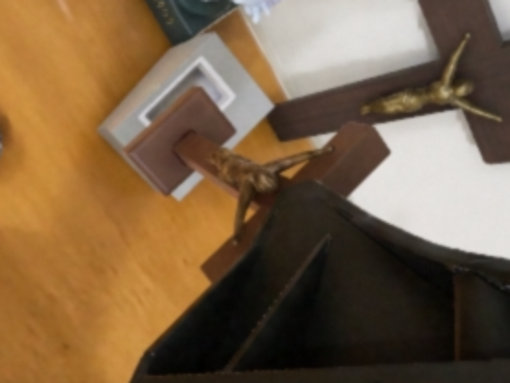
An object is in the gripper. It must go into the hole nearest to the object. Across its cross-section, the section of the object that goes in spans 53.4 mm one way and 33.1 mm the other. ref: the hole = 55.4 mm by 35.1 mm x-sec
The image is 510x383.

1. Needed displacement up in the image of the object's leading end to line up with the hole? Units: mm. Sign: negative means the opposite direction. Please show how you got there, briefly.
Leading end at (177, 139), hole at (188, 106)
Gap along the axis ≈ 81.5 mm
Pushed straight in, it lands at (147, 122)
Its miss has a component of 15.2 px down in the image
Scale that way ≈ 1.4 px/mm
Offset = 15.2 / 1.4 = 10.9 mm
Answer: 10.9

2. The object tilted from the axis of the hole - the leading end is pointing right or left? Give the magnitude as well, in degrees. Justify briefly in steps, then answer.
Leading end at (177, 139)
50 mm back along its center line: (205, 152)
If it were straight, that would be at (205, 154)
The difference has a component of 0.4 px right
At about 2.08 px/mm, that's 0.4 / 2.08 = 0.2 mm
Its rear end leans asin(0.2 / 50) = 0° that way
Answer: 0°
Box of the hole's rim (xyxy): [144, 61, 230, 150]
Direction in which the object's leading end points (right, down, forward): [-0.31, -0.18, 0.93]
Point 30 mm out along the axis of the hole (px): (201, 110)
